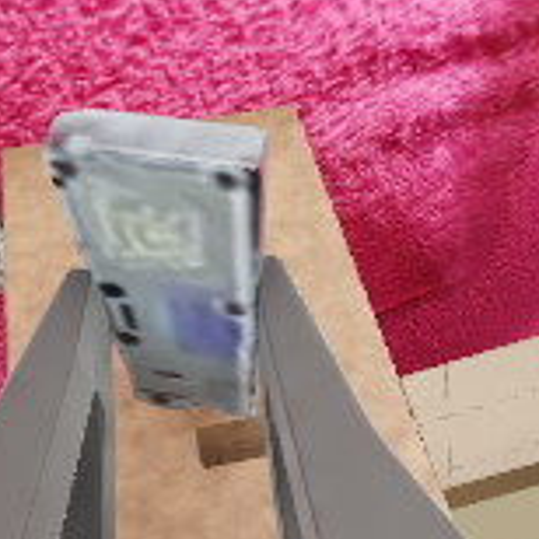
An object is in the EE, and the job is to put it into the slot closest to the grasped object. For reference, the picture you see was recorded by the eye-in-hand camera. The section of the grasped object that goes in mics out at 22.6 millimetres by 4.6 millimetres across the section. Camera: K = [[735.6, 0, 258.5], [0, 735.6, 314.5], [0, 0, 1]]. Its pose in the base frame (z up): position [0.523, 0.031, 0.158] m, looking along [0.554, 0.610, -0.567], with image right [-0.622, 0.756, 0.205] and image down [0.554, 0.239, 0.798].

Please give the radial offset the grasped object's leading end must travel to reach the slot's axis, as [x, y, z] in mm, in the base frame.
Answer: [-7.1, 8.4, 0.4]

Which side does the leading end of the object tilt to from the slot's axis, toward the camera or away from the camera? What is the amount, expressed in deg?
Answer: away, 6 degrees

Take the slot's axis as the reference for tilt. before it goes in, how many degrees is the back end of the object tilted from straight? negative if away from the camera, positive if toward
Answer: +6°

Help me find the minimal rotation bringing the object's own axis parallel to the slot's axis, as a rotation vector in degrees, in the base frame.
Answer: [4, -5, -1]

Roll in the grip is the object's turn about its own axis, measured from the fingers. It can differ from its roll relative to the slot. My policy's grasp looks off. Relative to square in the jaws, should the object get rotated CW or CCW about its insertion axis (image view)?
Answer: CCW

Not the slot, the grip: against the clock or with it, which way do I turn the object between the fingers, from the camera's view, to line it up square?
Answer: against

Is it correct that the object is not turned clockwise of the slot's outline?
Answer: No

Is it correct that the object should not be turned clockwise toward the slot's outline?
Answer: Yes

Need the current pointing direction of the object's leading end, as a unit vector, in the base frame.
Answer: [0.75, 0.65, -0.10]

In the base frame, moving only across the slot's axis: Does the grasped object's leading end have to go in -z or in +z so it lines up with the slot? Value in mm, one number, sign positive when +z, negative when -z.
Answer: +0.4

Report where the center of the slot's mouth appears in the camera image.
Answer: (260, 435)

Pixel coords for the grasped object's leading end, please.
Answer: (197, 401)

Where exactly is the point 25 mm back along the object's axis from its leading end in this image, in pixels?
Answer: (184, 334)

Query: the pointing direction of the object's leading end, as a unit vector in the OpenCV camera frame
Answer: [0.00, 0.49, 0.87]

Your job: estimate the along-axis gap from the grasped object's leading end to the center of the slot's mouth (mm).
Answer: 17.2 mm

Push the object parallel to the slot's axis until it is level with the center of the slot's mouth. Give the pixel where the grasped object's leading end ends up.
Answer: (204, 445)

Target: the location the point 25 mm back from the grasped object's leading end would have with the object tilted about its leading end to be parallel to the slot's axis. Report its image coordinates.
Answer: (184, 319)

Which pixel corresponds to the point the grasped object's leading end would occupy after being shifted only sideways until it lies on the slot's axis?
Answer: (260, 391)

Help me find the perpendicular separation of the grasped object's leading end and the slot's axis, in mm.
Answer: 11.0 mm
